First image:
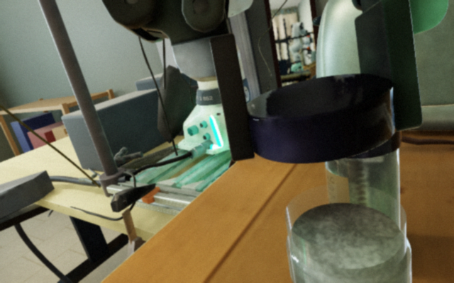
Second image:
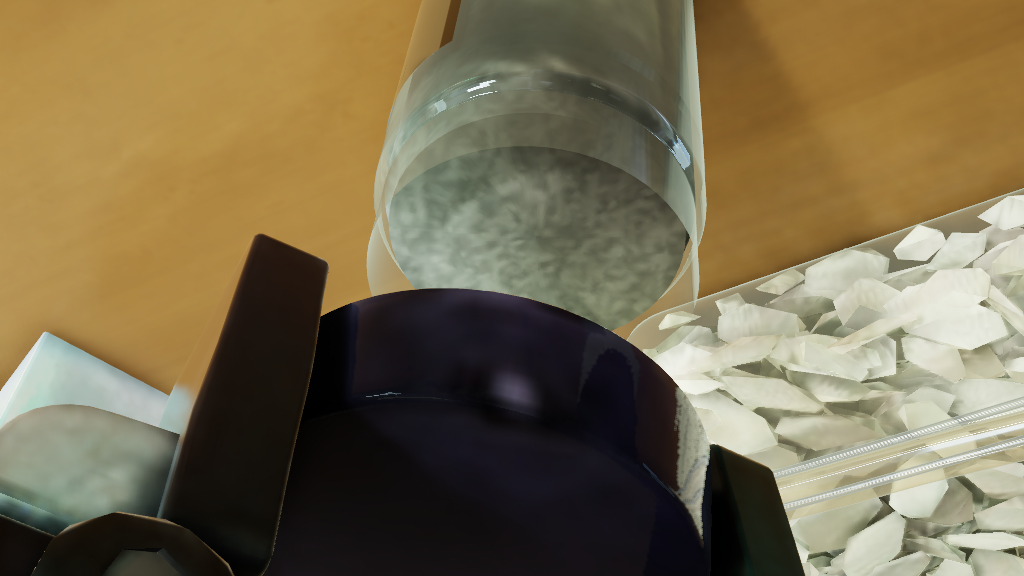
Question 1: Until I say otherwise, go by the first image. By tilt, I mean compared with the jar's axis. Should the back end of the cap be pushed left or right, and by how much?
Right, 3°

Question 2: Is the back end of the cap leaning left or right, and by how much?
Left, 3°

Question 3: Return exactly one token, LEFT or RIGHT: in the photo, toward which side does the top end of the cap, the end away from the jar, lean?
LEFT

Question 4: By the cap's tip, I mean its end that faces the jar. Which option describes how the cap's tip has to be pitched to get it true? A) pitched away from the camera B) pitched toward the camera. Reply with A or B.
B

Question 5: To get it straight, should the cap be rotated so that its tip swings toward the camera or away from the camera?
Toward the camera

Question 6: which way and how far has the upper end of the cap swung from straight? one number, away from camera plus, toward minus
-2°

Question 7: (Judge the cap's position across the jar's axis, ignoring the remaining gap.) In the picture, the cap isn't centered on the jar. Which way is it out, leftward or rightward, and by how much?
Leftward, 4.8 mm

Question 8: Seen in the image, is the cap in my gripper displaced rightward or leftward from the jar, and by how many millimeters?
Leftward, 4.8 mm
